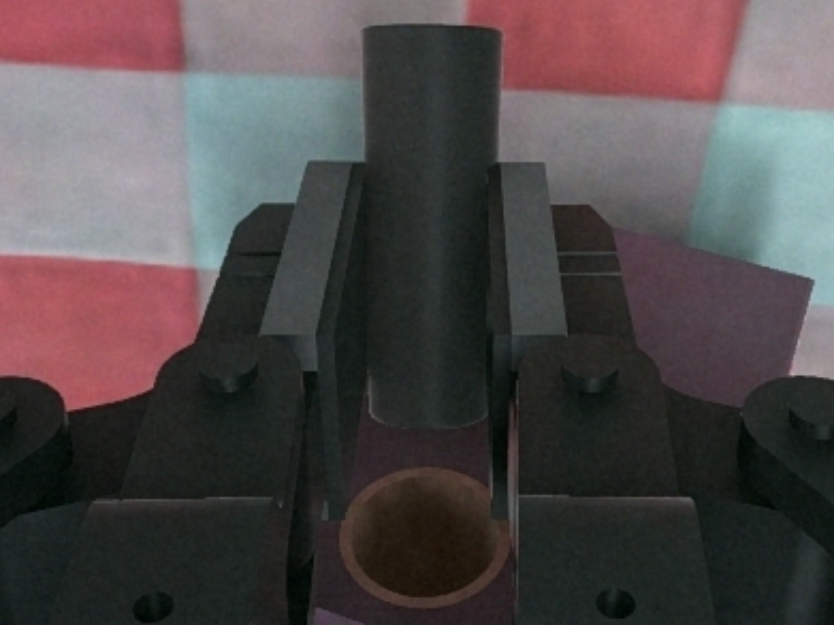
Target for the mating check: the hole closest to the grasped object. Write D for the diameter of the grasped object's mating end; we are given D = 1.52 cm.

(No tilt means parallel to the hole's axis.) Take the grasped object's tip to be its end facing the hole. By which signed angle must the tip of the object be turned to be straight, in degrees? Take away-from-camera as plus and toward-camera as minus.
+34°
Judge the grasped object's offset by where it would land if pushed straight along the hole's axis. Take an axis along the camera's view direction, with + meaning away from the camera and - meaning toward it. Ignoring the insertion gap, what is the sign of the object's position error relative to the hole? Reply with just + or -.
+
